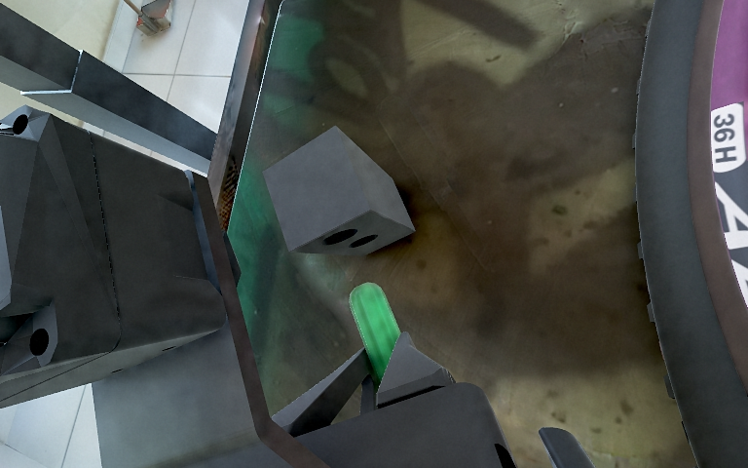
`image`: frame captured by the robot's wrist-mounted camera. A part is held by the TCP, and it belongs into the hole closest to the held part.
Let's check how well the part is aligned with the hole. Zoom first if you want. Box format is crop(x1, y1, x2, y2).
crop(290, 200, 490, 400)
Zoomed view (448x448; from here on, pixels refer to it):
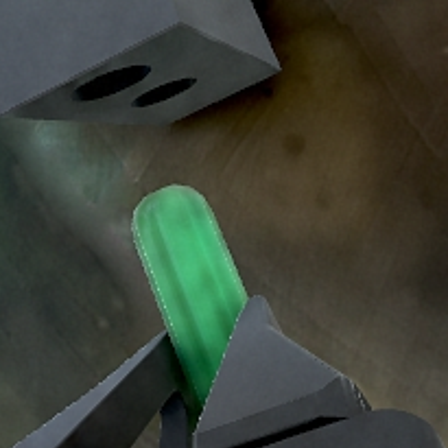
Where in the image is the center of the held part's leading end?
[159, 189]
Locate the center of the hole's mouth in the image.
[111, 83]
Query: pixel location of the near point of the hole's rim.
[106, 72]
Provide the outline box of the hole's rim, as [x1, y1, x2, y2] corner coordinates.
[69, 64, 151, 101]
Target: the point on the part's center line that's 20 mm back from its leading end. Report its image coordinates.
[191, 270]
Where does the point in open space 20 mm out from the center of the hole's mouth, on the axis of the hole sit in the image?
[140, 161]
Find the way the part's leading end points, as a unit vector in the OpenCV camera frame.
[-0.38, -0.89, 0.25]
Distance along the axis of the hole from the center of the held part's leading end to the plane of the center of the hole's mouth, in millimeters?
27.2 mm
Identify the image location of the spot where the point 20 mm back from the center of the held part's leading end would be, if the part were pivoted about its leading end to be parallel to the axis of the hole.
[190, 270]
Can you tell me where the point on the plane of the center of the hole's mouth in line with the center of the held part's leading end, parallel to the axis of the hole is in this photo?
[119, 86]
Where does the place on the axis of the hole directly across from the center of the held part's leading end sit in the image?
[151, 190]
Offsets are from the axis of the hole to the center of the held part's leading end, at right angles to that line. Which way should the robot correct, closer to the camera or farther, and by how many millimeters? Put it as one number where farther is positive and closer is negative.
-5.7 mm
